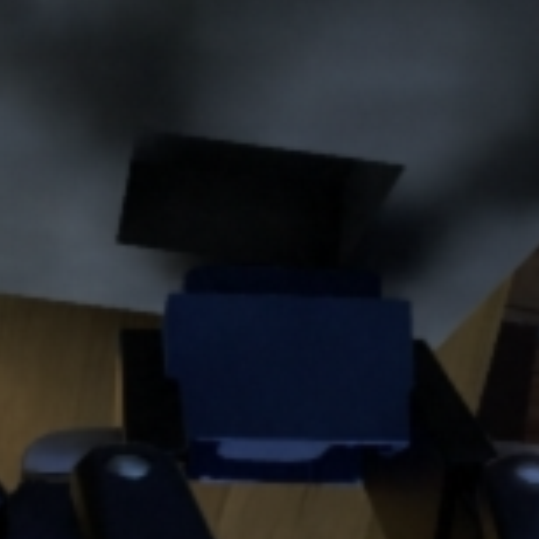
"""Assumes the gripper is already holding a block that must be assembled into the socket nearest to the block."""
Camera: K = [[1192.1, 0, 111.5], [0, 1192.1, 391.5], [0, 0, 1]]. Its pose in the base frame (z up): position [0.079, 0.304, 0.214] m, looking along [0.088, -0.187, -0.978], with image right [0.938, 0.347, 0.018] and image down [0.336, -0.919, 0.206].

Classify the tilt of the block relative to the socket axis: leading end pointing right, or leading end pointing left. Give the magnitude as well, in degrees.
4.4° left

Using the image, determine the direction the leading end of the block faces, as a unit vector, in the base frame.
[-0.28, 0.85, -0.44]

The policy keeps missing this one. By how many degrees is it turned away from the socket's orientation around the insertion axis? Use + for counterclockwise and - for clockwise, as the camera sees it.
3.0°

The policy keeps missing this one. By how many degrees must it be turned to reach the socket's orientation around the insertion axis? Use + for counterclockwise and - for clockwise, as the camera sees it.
-3.0°

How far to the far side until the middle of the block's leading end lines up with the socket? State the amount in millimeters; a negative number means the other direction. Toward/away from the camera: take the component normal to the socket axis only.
-15

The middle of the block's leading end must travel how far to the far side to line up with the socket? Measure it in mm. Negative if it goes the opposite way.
-15

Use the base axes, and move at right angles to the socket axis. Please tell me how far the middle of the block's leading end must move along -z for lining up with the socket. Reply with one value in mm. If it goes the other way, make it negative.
-12

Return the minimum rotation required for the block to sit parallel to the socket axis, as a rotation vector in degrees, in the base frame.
[-3, -3, -4]

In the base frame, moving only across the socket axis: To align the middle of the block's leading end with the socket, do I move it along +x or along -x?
-x

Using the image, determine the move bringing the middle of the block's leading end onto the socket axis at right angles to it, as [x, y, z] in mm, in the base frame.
[-7.9, 5.2, 12.0]

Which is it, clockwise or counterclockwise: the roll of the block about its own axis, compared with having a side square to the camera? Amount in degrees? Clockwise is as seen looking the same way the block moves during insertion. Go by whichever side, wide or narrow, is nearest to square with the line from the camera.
8.5° clockwise

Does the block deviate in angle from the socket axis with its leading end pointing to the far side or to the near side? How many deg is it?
4.1° to the near side

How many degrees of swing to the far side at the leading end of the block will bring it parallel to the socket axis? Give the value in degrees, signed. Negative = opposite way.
4.1
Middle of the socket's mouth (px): [247, 208]
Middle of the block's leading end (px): [271, 299]
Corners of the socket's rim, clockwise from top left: [136, 128], [407, 165], [337, 273], [115, 243]
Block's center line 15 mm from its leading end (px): [272, 401]
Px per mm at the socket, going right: 7.6
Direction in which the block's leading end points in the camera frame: [0.03, -0.97, 0.25]
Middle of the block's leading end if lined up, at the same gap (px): [243, 253]
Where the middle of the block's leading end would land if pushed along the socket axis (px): [274, 257]
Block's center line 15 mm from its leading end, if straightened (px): [264, 399]
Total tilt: 6.0°
